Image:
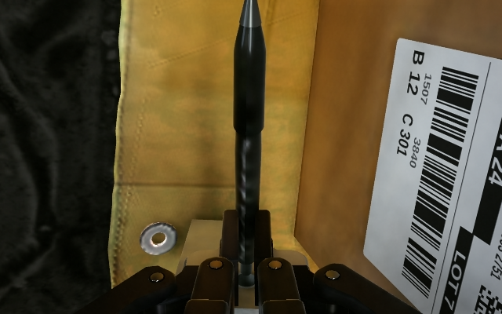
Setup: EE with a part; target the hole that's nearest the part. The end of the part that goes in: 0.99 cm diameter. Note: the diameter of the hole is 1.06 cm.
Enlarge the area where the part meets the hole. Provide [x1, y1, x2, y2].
[210, 180, 330, 300]
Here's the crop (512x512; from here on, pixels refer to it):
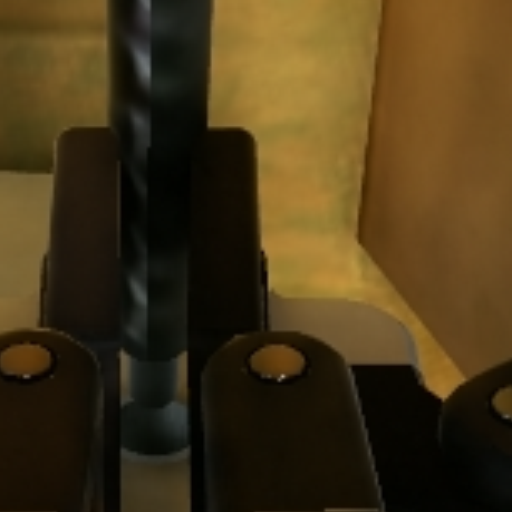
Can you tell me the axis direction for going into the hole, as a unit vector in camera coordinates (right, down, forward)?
[-0.03, 0.93, 0.38]
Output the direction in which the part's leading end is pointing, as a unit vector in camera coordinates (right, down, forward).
[-0.02, 0.72, 0.70]
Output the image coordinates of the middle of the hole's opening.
x=153, y=426
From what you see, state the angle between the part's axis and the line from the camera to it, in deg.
32°
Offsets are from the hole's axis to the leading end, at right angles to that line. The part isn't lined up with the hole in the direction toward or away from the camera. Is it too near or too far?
Too far
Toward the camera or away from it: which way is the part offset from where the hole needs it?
Away
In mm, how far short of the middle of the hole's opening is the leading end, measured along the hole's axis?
2.5 mm
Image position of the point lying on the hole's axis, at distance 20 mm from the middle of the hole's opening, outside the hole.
x=158, y=278
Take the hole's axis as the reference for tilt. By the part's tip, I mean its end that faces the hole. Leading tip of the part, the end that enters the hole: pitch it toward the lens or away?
Toward the lens
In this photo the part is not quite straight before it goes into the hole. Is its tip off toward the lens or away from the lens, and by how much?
Away from the lens, 22°
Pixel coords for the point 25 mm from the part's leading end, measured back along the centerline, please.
x=155, y=261
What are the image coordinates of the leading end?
x=153, y=386
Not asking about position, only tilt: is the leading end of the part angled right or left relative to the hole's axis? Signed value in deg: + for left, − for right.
0
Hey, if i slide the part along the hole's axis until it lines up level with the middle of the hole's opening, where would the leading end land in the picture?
x=152, y=404
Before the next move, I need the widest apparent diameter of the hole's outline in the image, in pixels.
92 px
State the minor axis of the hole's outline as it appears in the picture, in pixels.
58 px
